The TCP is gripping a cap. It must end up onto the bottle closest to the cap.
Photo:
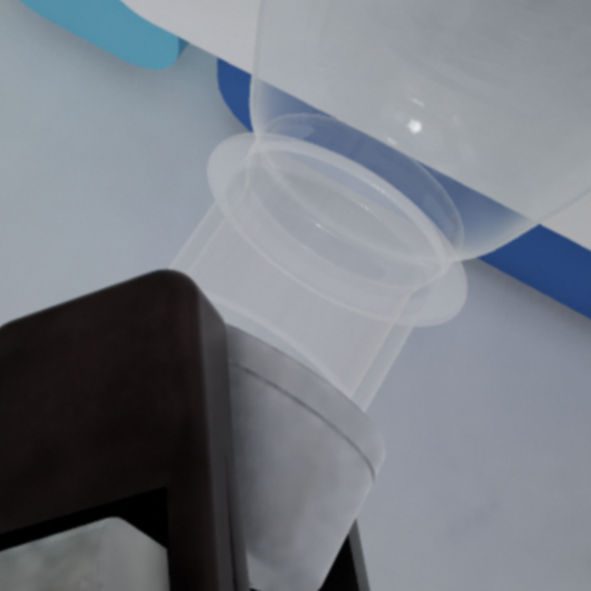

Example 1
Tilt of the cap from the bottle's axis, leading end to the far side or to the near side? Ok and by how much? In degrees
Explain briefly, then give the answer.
If it were straight, the cap would be seen about 74° from end-on
It's seen about 75° from end-on
Its back end leans 75 - 74 = 1° to the far side, so its leading end points to the near side
Answer: Near side, 1°
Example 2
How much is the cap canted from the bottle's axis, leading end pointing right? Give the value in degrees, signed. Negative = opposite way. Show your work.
Leading end at (240, 382)
10 mm back along its center line: (196, 469)
If it were straight, that would be at (188, 464)
The difference has a component of 8.5 px right
At about 10.06 px/mm, that's 8.5 / 10.06 = 0.8 mm
Its back end leans asin(0.8 / 10) = 5° that way, so its leading end points left
Answer: -5
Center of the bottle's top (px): (251, 360)
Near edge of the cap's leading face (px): (266, 341)
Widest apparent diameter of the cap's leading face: 318 px
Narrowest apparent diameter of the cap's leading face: 85 px
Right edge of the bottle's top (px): (356, 428)
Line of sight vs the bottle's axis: 73°
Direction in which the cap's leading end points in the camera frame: [0.46, -0.79, 0.40]
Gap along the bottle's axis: 2.6 mm
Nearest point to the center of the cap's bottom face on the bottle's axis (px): (238, 380)
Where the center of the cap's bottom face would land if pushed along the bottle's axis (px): (253, 362)
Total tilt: 5°
